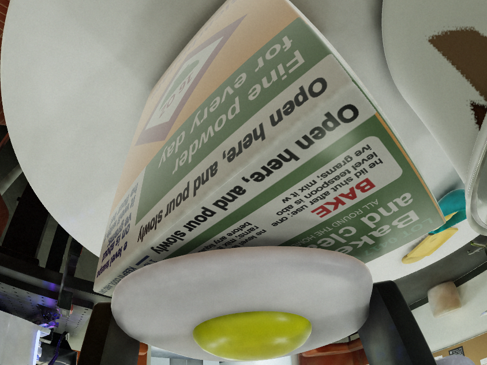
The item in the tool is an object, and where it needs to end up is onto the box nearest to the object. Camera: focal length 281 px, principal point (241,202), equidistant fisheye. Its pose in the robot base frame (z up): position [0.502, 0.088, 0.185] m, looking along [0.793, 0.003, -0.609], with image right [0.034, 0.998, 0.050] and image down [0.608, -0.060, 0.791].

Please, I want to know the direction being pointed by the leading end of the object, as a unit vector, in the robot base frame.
[0.16, -0.01, -0.99]
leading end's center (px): (250,318)

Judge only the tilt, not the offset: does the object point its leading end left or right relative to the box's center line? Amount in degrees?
left, 0.7°

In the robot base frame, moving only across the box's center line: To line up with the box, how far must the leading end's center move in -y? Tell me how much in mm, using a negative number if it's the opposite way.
1.0

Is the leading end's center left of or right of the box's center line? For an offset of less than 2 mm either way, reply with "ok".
ok
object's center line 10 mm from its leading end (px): (253,352)
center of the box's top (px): (244,273)
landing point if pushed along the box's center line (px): (248,291)
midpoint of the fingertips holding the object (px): (245,303)
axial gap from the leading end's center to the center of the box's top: 7.9 mm
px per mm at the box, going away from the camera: 1.6

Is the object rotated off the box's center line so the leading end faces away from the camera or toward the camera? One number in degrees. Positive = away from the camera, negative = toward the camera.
9.2

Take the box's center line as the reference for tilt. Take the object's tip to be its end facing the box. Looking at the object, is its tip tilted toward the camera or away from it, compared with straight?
away

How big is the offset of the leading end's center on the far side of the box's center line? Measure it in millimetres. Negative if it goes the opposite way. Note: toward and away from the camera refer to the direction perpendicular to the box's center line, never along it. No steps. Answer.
13.4

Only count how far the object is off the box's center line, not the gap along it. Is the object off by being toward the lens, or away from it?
Away from the lens, 13.4 mm.

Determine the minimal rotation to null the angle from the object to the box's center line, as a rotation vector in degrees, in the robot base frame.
[1, 9, 0]
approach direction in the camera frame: [-0.05, -0.79, 0.61]
